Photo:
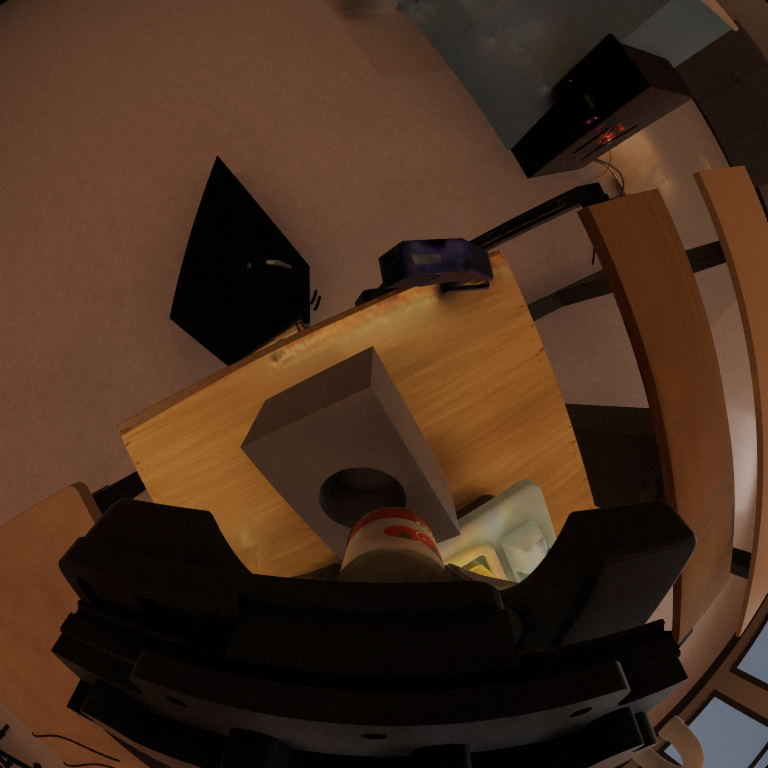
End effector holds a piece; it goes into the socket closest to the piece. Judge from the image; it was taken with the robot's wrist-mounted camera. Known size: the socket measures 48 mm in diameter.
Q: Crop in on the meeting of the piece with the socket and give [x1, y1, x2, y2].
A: [230, 410, 490, 670]
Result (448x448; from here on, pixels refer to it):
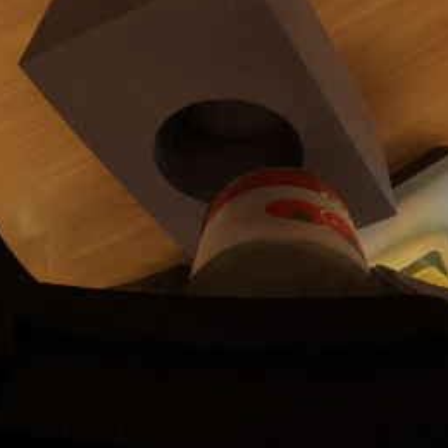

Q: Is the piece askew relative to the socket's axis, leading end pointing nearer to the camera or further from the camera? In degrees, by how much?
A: 30° further

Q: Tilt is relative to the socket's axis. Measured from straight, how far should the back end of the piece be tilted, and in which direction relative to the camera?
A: 30°, away from the camera

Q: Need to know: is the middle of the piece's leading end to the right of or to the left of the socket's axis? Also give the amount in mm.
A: 15.9 mm right

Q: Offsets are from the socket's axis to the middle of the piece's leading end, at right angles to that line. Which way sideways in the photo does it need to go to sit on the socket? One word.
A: left

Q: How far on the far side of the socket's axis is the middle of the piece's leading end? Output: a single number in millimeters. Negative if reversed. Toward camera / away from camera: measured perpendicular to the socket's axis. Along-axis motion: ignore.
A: 10.6

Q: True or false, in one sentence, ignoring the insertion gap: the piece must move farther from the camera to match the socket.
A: False, it must not move farther from the camera.

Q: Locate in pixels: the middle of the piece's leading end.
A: (278, 239)

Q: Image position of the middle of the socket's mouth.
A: (227, 156)

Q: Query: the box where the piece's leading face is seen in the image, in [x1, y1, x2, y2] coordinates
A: [201, 166, 356, 305]

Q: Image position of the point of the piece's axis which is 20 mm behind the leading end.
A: (279, 266)

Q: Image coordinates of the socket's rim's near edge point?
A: (226, 98)

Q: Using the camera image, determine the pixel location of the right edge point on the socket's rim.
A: (303, 157)

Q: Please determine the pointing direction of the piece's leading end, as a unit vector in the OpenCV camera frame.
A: [0.01, 0.06, 1.00]

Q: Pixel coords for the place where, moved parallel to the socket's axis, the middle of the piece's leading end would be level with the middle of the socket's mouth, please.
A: (277, 179)
